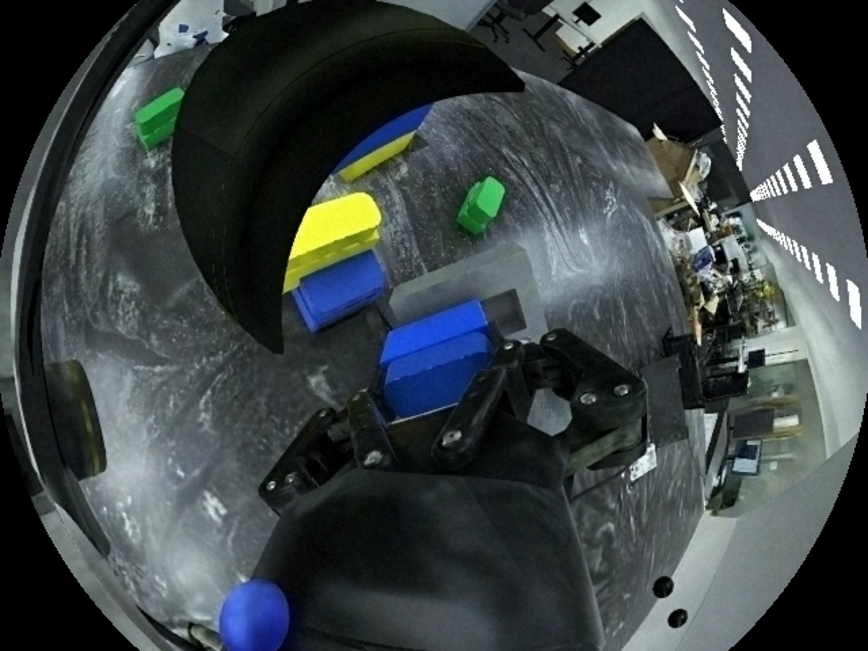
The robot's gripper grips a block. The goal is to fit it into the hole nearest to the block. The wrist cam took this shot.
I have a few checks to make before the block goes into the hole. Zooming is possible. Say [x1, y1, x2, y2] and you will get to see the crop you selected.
[350, 220, 620, 490]
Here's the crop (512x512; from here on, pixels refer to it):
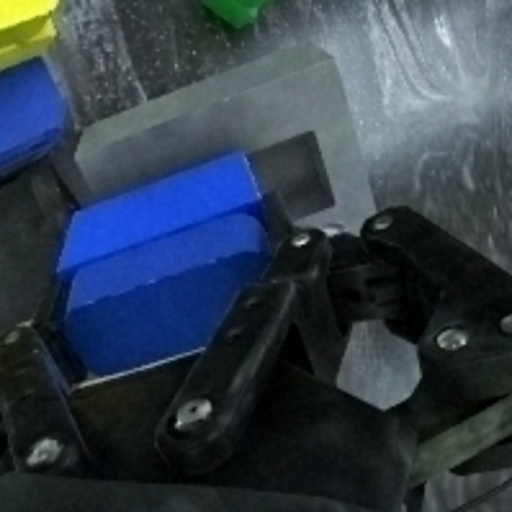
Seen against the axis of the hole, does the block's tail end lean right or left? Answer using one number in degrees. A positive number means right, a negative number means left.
-1
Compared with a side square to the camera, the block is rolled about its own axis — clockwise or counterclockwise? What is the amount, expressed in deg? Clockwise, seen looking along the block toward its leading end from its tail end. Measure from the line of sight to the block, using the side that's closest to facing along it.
counterclockwise, 19°
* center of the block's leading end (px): [171, 220]
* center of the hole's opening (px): [244, 199]
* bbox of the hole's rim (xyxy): [145, 129, 336, 263]
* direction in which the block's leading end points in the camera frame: [0.00, -0.43, 0.90]
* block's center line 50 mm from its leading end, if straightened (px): [178, 303]
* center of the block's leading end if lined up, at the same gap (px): [247, 209]
